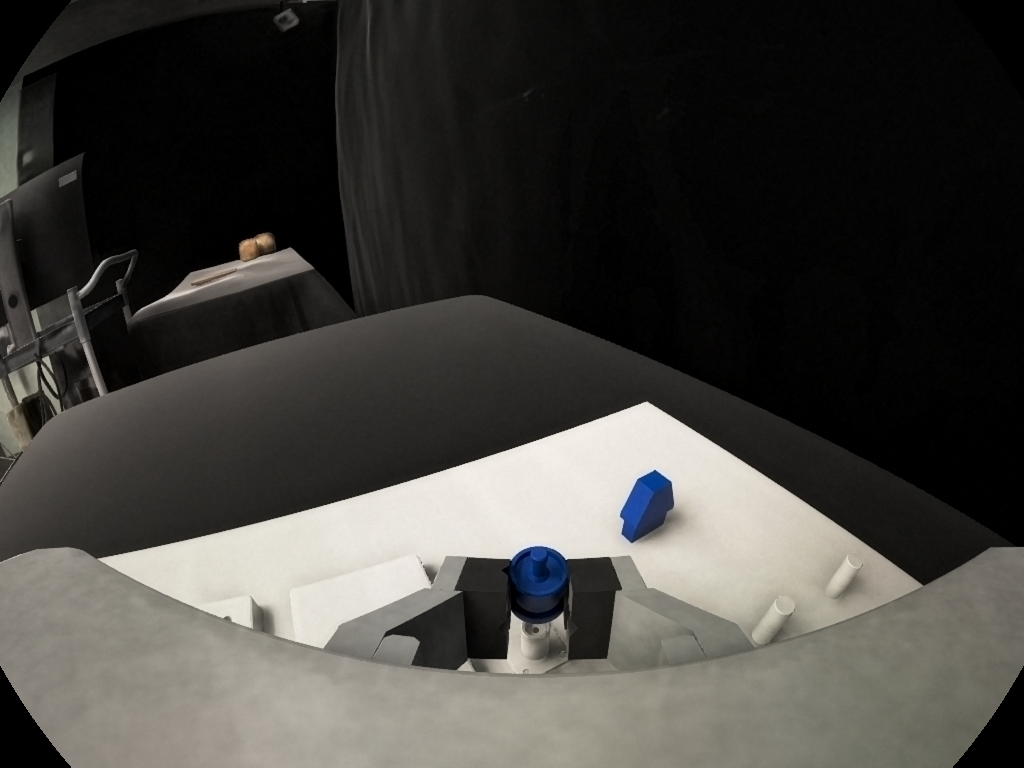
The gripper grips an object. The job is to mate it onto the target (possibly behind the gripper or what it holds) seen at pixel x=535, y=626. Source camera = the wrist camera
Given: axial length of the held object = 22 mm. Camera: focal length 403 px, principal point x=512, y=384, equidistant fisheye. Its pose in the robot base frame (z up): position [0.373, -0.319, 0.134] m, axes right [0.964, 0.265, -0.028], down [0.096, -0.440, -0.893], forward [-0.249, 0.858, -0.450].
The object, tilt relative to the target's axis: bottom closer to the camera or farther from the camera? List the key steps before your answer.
If it were straight, the object would be seen about 33° from end-on
It's seen about 26° from end-on
Its tail end leans 33 - 26 = 7° closer to the camera, so its bottom points farther from the camera
Final answer: Farther
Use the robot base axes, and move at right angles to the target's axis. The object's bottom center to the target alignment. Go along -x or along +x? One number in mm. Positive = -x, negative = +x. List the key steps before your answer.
Move right ≈ -0.2 mm, along [0.98, 0.20, 0.00]
Move farther from the camera ≈ 1.7 mm, along [-0.20, 0.98, 0.00]
x: -0.2 × 0.98 + 1.7 × -0.2 = -0.5 mm
Final answer: 0.5
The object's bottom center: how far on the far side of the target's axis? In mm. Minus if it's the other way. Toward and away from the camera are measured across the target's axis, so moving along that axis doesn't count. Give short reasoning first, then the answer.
Bottom at x=537, y=598, target at x=535, y=626
Gap along the axis ≈ 17.9 mm
Pushed straight on, it lands at x=536, y=631
Its miss has a component of 5.2 px closer to the camera
Scale that way ≈ 2.99 px/mm
Offset = 5.2 / 2.99 = 1.7 mm
Final answer: -1.7
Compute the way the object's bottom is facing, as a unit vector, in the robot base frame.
[-0.03, 0.11, -0.99]
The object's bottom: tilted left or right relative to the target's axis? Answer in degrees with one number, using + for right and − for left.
0
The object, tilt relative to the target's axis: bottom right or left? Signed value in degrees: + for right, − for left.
0
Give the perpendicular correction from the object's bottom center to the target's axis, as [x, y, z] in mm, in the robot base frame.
[-0.6, 1.7, 0.0]
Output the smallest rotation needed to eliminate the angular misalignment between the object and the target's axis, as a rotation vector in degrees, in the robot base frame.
[-6, -2, 0]
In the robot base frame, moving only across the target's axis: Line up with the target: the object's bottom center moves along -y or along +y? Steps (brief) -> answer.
Move right ≈ -0.2 mm, along [0.98, 0.20, 0.00]
Move farther from the camera ≈ 1.7 mm, along [-0.20, 0.98, 0.00]
y: -0.2 × 0.2 + 1.7 × 0.98 = 1.6 mm
Final answer: +y
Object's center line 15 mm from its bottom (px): x=538, y=569
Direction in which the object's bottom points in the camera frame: [0.03, 0.84, 0.55]
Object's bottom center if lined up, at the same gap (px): x=536, y=593
